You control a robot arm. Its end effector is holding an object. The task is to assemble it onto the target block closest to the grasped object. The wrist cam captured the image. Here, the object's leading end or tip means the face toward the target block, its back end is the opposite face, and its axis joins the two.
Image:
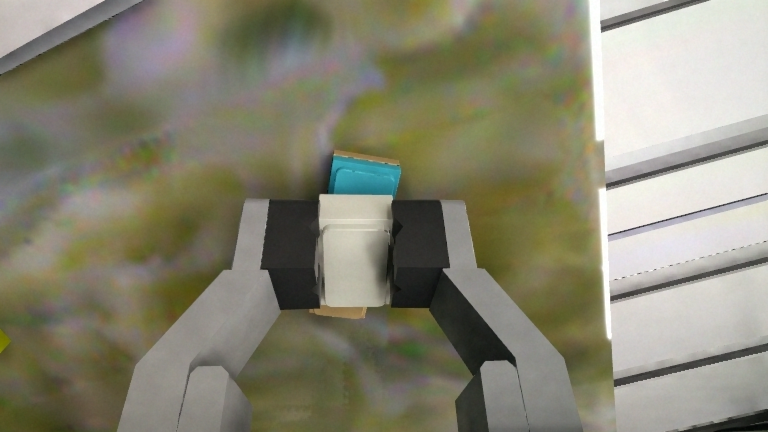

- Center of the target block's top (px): [355, 229]
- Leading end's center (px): [355, 238]
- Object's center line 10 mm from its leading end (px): [355, 266]
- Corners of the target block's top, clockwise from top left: [336, 167], [397, 177], [372, 282], [318, 276]
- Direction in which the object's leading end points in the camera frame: [-0.05, -0.56, 0.82]
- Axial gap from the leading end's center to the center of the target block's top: 4 mm
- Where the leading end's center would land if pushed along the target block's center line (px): [355, 229]
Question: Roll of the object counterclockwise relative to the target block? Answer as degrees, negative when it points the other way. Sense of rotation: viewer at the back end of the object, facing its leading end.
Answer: 9.0
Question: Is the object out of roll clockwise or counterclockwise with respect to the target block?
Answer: Counterclockwise
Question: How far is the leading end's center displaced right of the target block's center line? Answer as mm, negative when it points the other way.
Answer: 0
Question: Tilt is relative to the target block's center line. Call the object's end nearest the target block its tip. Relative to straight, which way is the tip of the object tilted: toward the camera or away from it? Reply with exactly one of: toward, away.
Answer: toward
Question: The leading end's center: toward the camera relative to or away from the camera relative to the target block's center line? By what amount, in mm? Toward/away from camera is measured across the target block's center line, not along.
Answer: 0 mm
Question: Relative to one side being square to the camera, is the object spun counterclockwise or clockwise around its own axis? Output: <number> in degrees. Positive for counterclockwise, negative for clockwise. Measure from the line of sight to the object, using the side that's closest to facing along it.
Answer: -0.8
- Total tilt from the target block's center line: 5.5°
